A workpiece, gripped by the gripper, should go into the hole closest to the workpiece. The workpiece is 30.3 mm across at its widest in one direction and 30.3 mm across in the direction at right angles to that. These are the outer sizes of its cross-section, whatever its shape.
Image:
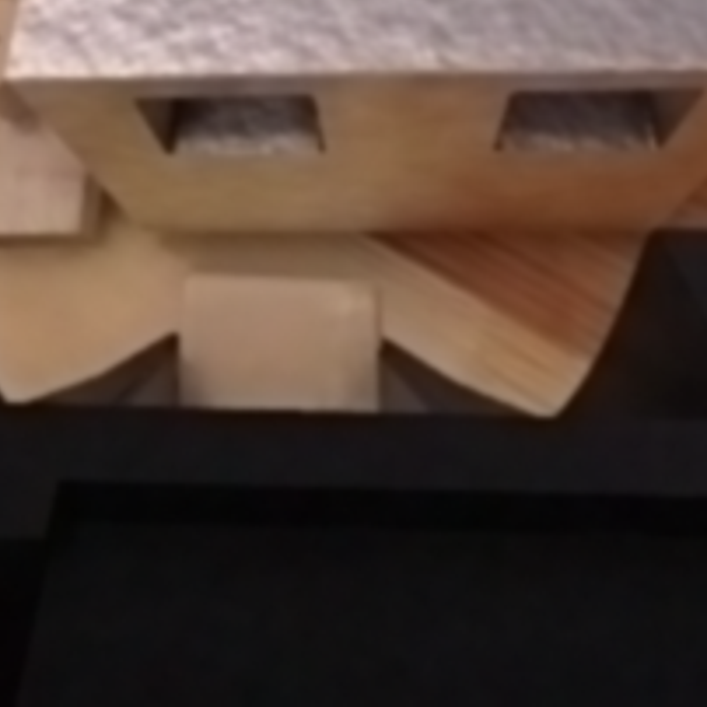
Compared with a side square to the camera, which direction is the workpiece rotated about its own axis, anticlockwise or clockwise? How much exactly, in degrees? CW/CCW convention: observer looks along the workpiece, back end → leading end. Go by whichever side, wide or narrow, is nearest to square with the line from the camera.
6° clockwise
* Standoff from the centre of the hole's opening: 27.9 mm
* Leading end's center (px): [274, 294]
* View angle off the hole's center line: 71°
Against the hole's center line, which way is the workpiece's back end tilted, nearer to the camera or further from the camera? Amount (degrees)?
1° nearer
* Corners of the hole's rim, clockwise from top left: [130, 97], [315, 94], [325, 152], [166, 154]
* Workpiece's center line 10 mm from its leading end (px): [272, 362]
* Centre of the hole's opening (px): [234, 127]
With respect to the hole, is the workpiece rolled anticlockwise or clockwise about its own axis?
Clockwise
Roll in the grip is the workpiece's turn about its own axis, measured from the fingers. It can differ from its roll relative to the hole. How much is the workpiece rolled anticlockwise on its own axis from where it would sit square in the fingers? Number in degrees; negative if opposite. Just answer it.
-6
